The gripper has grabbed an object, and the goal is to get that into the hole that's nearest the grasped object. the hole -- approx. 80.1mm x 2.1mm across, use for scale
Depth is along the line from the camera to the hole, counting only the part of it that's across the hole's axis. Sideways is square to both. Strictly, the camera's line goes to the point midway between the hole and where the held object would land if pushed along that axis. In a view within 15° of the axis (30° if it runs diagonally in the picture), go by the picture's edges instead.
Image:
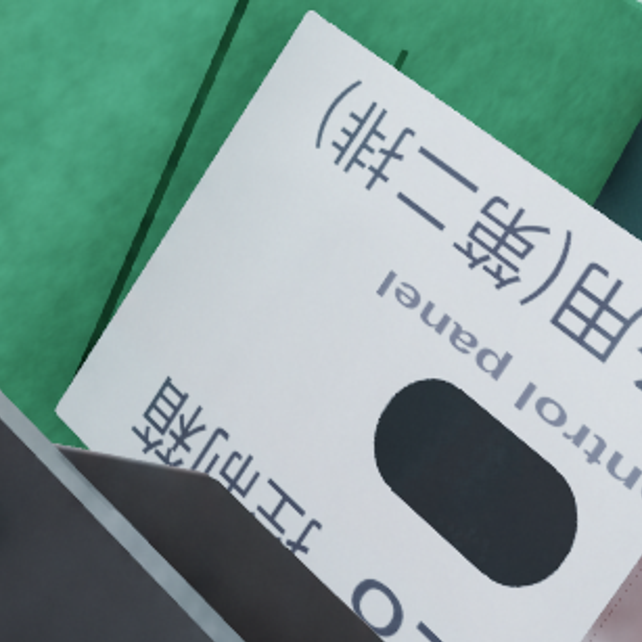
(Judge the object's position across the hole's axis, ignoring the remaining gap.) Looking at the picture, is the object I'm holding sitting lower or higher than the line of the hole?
higher
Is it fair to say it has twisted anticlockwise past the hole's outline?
No
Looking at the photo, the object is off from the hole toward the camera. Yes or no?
Yes
